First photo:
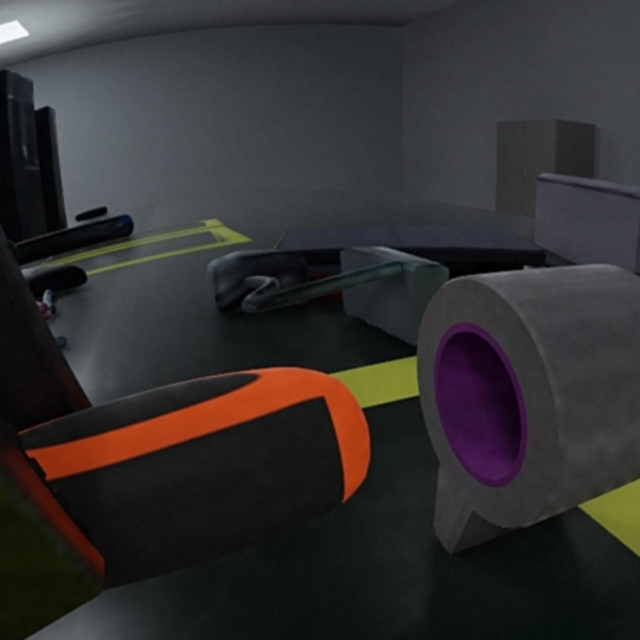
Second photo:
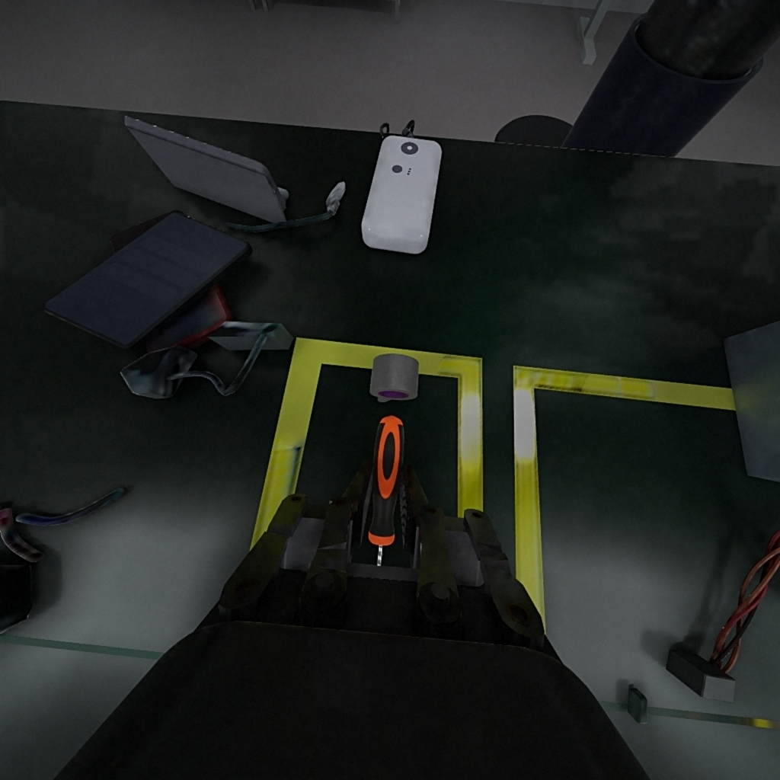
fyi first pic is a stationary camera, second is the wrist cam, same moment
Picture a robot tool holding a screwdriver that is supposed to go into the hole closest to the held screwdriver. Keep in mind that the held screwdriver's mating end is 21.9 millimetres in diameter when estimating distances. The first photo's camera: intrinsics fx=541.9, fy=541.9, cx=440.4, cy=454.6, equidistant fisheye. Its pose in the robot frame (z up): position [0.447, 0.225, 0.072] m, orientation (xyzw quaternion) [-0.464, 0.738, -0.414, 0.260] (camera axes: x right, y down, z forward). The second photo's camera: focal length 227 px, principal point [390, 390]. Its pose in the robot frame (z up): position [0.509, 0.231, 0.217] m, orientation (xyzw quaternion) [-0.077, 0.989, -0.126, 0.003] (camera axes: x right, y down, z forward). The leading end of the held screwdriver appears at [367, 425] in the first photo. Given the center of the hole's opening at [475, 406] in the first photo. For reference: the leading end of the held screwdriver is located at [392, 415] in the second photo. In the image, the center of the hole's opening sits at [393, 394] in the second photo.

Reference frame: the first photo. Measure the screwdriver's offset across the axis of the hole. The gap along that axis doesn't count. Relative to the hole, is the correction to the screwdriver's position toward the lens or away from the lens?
Away from the lens
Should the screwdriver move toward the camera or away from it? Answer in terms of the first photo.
away
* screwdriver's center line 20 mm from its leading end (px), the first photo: [222, 463]
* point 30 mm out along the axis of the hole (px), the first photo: [279, 458]
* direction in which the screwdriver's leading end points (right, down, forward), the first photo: [0.87, -0.26, 0.42]
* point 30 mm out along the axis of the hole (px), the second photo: [390, 431]
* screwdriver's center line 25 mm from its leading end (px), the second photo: [389, 448]
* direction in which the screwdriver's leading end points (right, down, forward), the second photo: [0.09, -0.96, 0.25]
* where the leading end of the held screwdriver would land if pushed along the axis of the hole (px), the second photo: [393, 394]
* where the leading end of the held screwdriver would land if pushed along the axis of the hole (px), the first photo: [476, 397]
